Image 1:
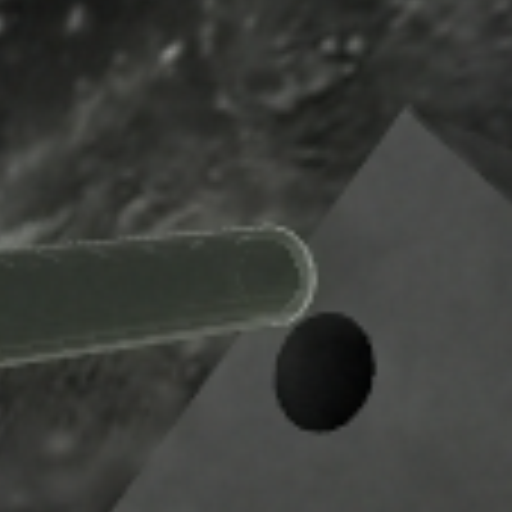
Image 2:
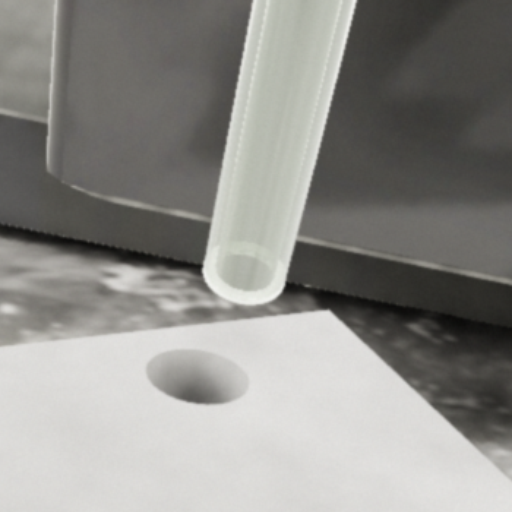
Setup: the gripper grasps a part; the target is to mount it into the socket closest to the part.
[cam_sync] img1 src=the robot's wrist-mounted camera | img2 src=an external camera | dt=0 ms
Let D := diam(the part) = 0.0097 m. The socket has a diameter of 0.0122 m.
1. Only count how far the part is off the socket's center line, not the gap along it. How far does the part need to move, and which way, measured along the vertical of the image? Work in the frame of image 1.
7.6 mm toward the bottom

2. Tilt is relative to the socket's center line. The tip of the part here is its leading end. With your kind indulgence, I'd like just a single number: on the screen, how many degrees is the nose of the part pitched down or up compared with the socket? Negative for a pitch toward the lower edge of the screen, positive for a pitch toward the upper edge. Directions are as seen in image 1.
+13°

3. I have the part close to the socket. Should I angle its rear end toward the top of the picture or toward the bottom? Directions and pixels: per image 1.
Top

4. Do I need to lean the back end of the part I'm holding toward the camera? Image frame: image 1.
No.

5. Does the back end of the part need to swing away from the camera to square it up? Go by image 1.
Yes

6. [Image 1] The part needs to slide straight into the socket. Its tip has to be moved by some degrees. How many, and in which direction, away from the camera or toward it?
11 degrees, toward the camera.
